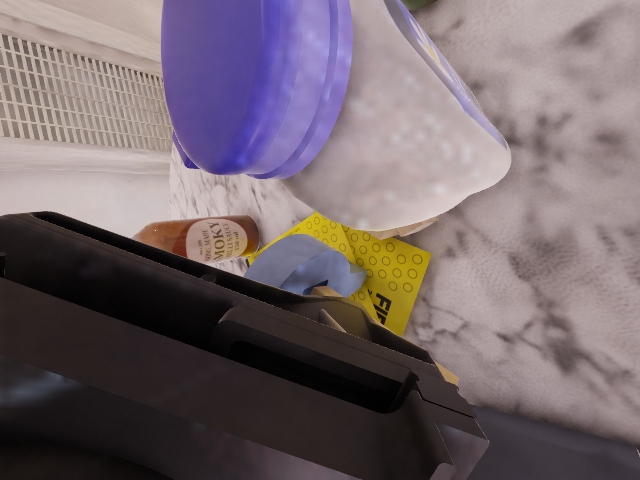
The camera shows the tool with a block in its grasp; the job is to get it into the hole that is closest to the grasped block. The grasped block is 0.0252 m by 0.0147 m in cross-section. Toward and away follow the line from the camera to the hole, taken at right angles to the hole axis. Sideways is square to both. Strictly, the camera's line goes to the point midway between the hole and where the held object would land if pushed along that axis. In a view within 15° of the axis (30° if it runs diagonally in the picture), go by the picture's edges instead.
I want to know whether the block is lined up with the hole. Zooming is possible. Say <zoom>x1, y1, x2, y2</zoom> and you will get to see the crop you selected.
<zoom>240, 240, 360, 360</zoom>
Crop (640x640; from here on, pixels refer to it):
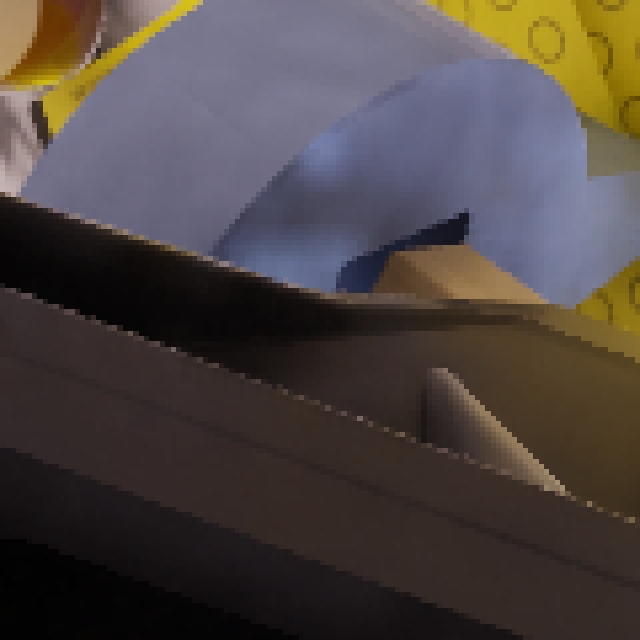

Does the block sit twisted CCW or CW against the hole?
It sits twisted 18.7° CW.

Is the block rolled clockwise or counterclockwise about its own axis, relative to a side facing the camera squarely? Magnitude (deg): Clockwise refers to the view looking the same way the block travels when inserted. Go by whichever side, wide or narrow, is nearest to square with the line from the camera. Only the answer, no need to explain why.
counterclockwise, 25.5 deg

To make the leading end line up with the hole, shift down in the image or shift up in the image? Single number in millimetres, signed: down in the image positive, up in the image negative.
0

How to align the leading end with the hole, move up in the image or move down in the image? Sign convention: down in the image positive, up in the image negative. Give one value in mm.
0

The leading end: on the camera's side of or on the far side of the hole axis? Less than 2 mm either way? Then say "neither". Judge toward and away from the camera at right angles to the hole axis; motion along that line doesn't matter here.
camera's side
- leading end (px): (380, 347)
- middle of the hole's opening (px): (383, 350)
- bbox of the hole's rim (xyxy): [293, 208, 472, 495]
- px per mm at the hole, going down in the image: 9.3
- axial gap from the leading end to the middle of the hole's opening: 2 mm
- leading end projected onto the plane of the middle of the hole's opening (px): (367, 337)
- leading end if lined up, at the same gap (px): (396, 361)
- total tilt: 3.6 deg
